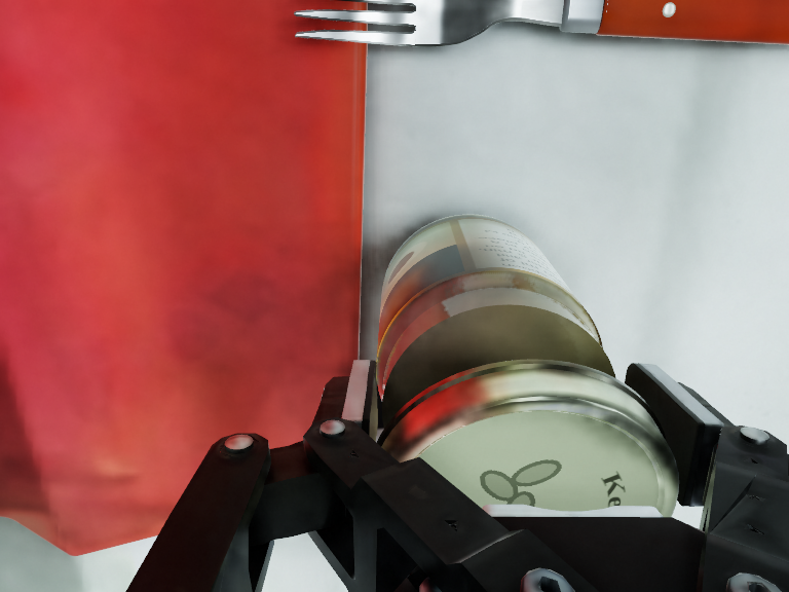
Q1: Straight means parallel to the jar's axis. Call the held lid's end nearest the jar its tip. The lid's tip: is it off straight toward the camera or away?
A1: Toward, by 6°.

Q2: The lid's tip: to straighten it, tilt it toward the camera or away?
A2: Away, by 6°.

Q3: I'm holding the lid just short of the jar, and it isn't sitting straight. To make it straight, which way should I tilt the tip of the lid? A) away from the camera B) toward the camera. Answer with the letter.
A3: A

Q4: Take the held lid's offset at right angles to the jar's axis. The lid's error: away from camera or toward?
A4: Away from the camera.

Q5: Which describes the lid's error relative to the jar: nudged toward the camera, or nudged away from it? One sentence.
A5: It's nudged away from the camera.

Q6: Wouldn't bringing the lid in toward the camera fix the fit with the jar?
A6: Yes
